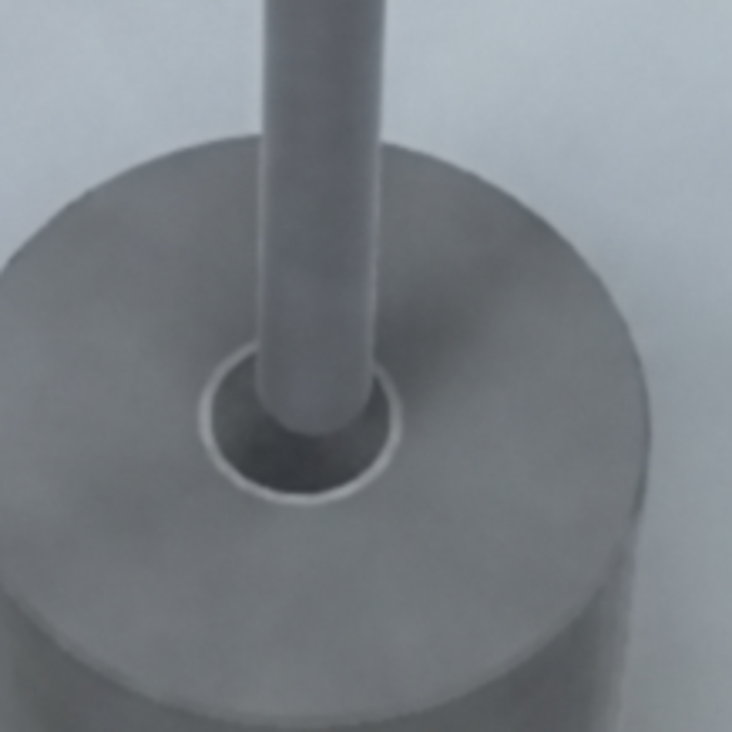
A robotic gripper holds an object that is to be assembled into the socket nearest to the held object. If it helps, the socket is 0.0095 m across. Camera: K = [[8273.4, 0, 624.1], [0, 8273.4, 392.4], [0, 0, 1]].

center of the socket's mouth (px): (300, 417)
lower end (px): (313, 399)
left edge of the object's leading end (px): (256, 397)
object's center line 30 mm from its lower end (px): (322, 68)
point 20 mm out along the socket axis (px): (307, 208)
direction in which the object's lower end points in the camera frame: [-0.05, 0.54, 0.84]
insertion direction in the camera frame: [-0.05, 0.53, 0.84]
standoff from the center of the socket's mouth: 4.1 mm
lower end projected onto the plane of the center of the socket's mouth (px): (312, 440)
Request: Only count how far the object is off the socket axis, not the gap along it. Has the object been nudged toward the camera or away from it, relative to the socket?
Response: Toward it
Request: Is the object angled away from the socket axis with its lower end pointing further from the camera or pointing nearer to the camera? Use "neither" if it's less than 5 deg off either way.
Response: neither
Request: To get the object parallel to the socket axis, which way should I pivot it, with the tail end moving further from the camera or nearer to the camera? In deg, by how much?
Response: nearer, 1 deg
